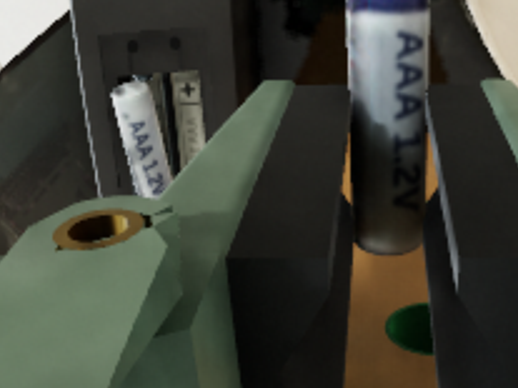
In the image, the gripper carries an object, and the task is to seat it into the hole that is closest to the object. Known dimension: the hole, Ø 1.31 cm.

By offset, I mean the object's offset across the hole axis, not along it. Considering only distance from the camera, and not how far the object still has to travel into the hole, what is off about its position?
It is too far from the camera

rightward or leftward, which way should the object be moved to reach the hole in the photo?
rightward

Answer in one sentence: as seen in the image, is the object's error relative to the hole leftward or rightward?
Its error is leftward.

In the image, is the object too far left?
Yes
